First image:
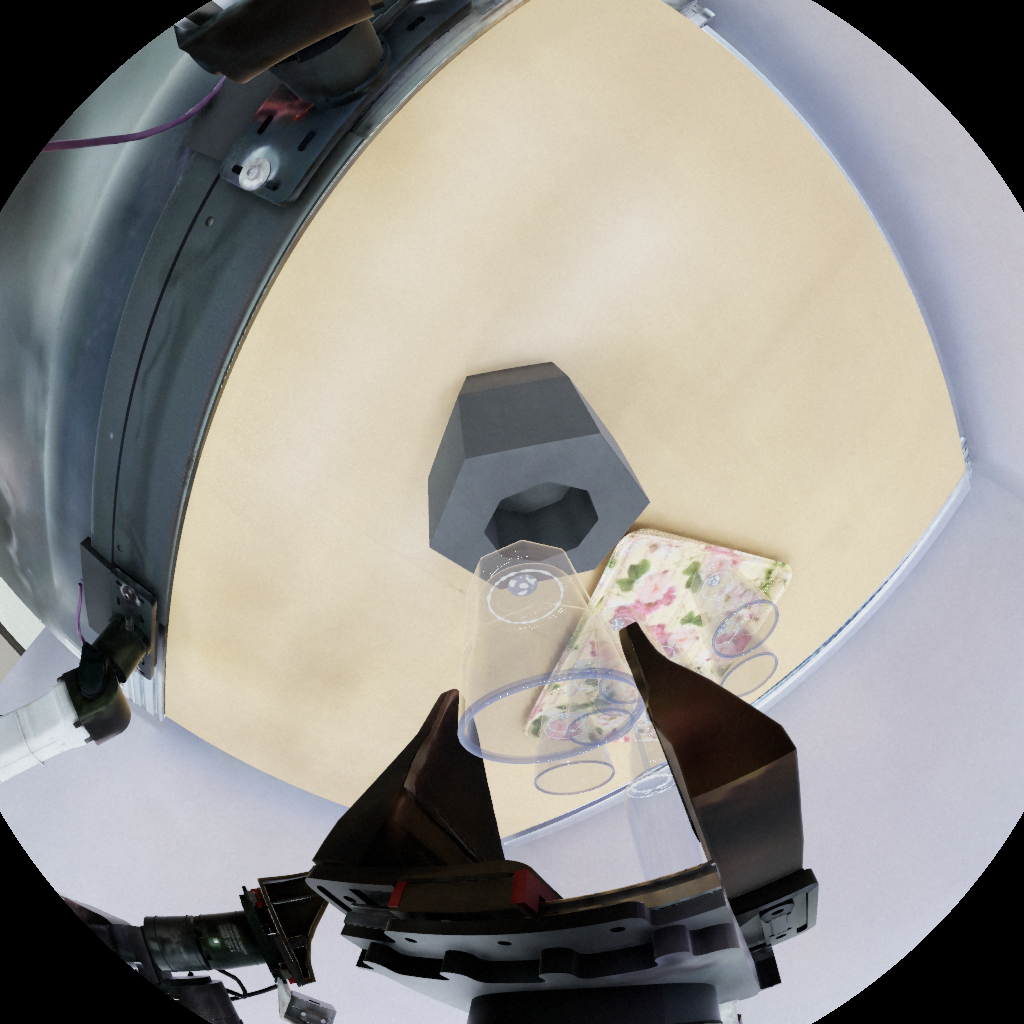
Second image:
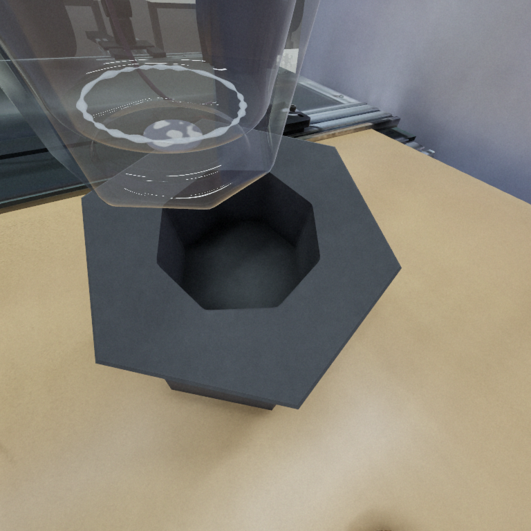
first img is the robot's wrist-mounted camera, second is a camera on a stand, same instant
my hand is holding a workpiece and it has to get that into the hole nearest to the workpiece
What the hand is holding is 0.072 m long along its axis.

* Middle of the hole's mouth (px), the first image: (542, 525)
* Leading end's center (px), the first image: (522, 581)
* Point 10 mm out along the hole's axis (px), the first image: (547, 540)
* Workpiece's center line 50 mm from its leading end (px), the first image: (543, 674)
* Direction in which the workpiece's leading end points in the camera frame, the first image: [-0.13, -0.55, 0.82]
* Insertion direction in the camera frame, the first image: [-0.16, -0.71, 0.69]
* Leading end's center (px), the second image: (175, 145)
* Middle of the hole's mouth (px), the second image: (239, 231)
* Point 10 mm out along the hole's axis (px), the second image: (239, 215)
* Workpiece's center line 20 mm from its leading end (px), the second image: (156, 40)
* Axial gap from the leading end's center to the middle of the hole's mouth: 31.7 mm
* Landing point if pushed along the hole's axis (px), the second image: (197, 217)
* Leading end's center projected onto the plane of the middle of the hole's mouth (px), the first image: (510, 529)
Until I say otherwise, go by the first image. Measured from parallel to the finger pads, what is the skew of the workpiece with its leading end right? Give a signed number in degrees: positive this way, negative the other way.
-2
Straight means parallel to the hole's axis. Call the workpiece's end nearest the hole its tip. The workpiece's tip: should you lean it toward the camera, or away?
toward
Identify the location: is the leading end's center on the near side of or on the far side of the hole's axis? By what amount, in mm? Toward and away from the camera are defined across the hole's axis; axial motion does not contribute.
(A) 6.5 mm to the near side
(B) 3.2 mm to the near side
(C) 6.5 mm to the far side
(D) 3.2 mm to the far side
B
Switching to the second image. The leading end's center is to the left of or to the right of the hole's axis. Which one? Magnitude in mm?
Left, 13.6 mm
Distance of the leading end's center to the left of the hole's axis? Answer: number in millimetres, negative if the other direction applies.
13.6
